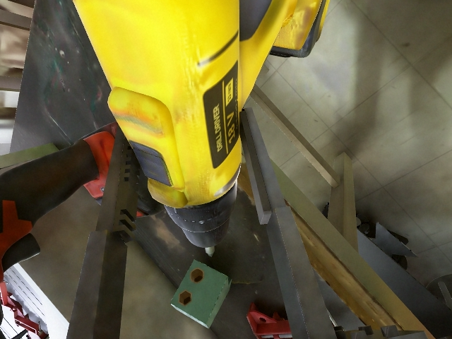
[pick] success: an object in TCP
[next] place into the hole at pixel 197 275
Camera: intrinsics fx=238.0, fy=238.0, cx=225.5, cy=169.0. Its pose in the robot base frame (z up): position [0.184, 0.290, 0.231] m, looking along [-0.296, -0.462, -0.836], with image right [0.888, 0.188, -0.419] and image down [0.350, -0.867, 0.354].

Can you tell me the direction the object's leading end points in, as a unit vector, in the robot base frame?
[0.01, -0.90, -0.44]

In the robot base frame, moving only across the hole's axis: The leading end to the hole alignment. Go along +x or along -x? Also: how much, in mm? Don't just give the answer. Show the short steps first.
Move right ≈ -20.7 mm, along [0.69, 0.31, -0.65]
Move to the far side ≈ -6.5 mm, along [-0.72, 0.30, -0.62]
x: -20.7 × 0.69 + -6.5 × -0.72 = -9.6 mm
Final answer: -x, 9.6 mm

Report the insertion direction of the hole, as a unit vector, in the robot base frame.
[0.00, -0.90, -0.43]

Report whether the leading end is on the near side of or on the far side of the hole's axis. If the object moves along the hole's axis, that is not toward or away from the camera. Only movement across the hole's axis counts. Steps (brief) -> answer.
Leading end at (211, 256), hole at (197, 275)
Gap along the axis ≈ 26.8 mm
Pushed straight in, it lands at (212, 263)
Its miss has a component of 5.7 px to the far side
Scale that way ≈ 0.88 px/mm
Offset = 5.7 / 0.88 = 6.5 mm
Final answer: far side

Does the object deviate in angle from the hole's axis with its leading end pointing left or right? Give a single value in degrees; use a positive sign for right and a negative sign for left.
0

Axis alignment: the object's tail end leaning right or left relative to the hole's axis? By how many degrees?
0°
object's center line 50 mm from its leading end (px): (207, 237)
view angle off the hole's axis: 16°
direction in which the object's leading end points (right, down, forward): [0.02, 0.63, 0.78]
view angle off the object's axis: 19°
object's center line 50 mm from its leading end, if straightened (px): (207, 237)
